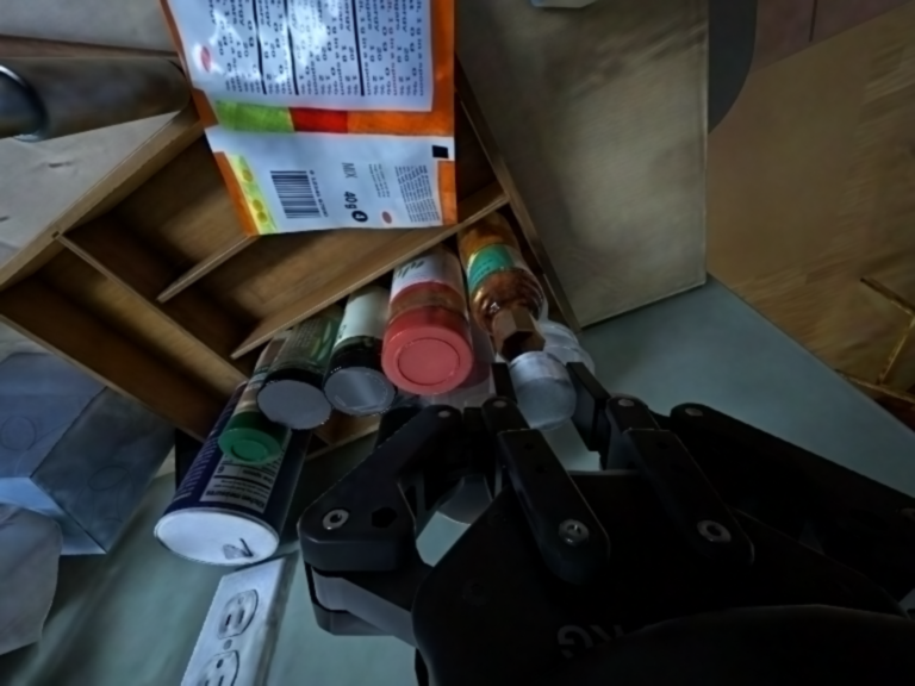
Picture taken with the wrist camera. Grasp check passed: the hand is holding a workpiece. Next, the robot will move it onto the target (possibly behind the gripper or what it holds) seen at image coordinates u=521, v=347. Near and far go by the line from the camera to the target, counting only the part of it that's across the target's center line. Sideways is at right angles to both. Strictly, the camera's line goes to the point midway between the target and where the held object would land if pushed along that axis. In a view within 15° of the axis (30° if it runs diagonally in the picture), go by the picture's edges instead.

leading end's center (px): (534, 379)
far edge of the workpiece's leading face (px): (543, 405)
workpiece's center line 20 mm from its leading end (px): (543, 405)
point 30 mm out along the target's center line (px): (535, 389)
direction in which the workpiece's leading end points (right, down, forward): [0.01, -0.43, 0.90]
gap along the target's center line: 22.3 mm
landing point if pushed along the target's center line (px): (524, 349)
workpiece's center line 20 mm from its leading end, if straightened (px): (546, 413)
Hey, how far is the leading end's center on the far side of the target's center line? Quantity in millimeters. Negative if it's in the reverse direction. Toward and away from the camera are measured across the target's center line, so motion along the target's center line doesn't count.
1.8
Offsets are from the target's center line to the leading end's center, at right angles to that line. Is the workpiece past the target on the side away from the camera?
Yes
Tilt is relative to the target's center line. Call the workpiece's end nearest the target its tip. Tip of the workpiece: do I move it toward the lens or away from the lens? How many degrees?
Toward the lens, 12.4°
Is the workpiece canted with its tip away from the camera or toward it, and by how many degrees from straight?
Tip away from the camera, 12.4°
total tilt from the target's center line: 12.4°
